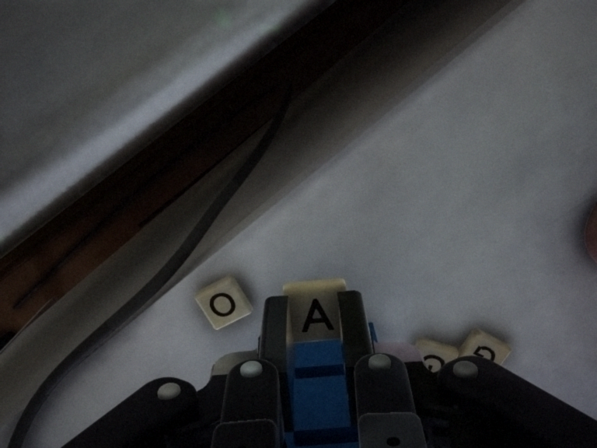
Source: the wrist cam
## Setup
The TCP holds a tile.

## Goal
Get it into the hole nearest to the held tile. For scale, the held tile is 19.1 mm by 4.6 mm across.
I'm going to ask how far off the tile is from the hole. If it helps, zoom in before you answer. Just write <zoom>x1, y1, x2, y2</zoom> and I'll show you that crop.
<zoom>210, 178, 480, 448</zoom>
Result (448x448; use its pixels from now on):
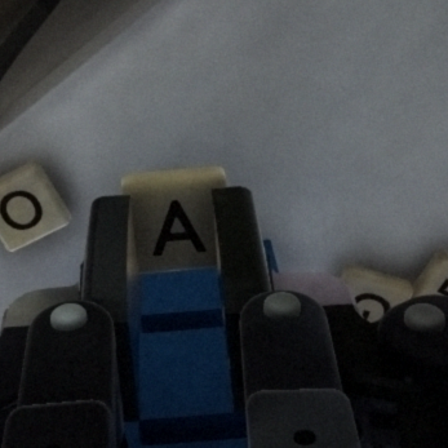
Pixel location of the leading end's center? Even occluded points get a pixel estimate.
[181, 266]
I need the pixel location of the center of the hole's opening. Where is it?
[195, 428]
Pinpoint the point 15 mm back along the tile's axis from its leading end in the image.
[174, 194]
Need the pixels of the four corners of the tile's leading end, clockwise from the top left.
[130, 265], [230, 256], [232, 268], [130, 277]
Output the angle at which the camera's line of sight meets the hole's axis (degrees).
51°
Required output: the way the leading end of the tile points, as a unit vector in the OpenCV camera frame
[0.09, 0.95, 0.31]
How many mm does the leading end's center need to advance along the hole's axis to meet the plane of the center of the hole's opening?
33.6 mm
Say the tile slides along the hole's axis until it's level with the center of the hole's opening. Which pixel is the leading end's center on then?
[195, 415]
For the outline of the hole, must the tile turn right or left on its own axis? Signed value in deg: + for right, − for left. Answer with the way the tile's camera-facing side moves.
-1
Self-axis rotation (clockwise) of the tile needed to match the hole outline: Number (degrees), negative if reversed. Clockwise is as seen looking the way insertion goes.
1
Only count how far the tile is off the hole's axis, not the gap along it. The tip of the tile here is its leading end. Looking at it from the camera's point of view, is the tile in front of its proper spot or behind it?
behind
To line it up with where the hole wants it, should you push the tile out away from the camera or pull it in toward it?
Pull in
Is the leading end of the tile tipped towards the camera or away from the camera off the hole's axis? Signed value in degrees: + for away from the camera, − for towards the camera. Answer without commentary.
0
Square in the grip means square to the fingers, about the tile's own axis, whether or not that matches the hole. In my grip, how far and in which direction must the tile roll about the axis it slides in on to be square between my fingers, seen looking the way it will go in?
2° clockwise
